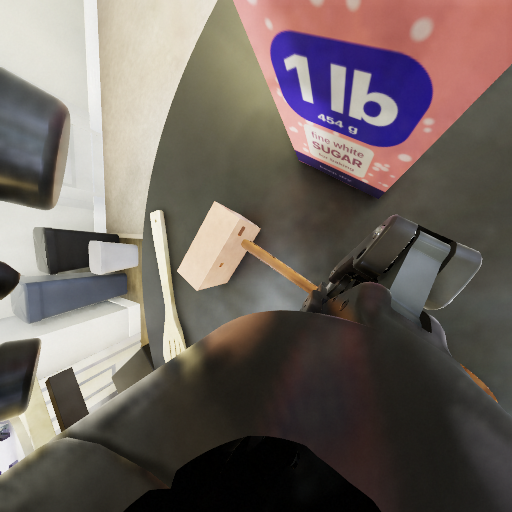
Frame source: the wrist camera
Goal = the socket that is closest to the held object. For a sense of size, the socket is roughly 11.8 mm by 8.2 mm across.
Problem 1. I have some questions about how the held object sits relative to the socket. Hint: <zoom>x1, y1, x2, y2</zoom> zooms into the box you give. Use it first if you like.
<zoom>190, 170, 290, 270</zoom>
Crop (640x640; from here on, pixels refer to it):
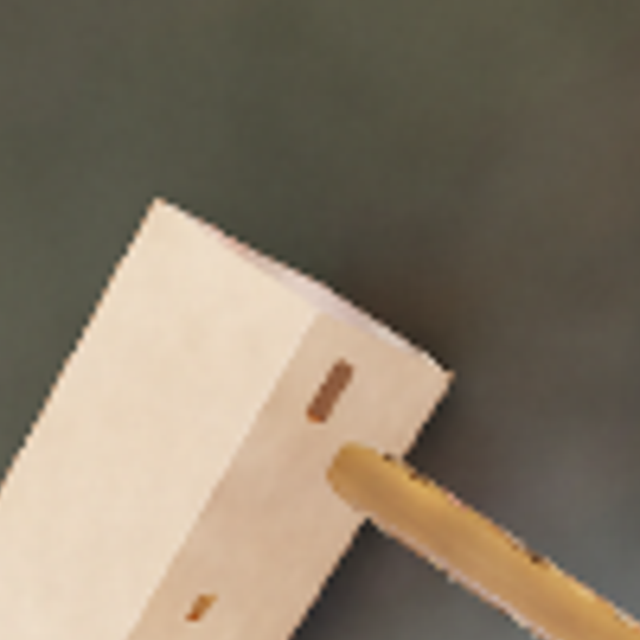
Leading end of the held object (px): (339, 458)
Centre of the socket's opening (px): (330, 392)
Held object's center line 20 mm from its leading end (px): (435, 524)
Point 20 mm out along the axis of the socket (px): (418, 455)
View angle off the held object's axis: 69 degrees
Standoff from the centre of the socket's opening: 9.8 mm
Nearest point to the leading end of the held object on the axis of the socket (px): (372, 422)
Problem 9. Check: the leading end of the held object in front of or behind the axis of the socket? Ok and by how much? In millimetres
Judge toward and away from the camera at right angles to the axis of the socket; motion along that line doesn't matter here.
Can't tell exactly from this view: probably between 11.0 mm in front and 1.0 mm in front. A closer look or another angle would help.
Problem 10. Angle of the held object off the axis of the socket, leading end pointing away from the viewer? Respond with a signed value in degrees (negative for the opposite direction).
-4
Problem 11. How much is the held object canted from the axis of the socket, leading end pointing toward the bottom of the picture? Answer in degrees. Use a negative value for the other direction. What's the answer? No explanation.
2
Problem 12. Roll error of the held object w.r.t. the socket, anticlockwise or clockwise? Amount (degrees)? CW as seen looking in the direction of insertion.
Unclear from this view: probably between 7 degrees clockwise and 40 degrees anticlockwise. A closer look or another angle would help.
